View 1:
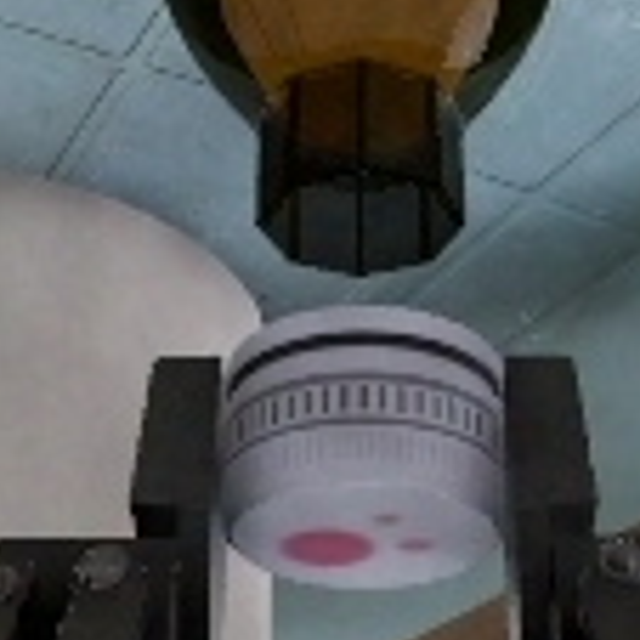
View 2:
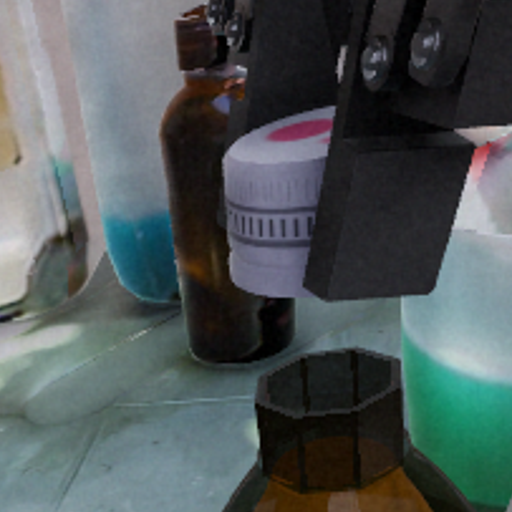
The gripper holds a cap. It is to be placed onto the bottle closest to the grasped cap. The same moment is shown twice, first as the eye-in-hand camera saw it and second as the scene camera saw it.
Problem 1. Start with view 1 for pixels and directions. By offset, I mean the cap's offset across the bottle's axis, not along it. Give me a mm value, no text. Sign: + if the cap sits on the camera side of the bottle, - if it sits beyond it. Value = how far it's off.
2

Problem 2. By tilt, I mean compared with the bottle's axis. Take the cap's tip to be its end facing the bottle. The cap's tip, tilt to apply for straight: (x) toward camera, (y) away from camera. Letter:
x
